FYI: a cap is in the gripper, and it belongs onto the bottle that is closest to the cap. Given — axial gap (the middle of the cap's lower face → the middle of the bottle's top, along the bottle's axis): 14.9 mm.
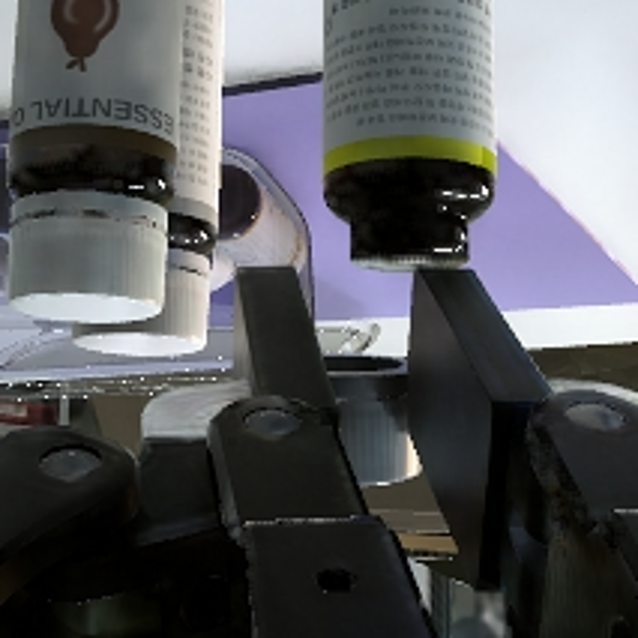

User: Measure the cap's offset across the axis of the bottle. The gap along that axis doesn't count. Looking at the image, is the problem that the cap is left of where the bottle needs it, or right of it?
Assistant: It's left of it.
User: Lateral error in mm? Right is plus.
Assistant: -9.1 mm
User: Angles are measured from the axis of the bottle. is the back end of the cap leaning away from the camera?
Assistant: yes
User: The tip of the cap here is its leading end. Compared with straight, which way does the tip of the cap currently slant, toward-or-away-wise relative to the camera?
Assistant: Toward the camera
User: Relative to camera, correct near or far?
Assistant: Far
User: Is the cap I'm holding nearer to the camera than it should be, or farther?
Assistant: It's nearer than it should be.
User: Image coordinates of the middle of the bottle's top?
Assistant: [409, 260]
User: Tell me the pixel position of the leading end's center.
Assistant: [339, 363]
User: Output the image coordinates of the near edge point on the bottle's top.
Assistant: [410, 246]
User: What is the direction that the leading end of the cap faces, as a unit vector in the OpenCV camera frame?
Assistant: [0.00, -1.00, -0.01]
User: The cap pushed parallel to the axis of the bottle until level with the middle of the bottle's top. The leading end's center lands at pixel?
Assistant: [340, 250]
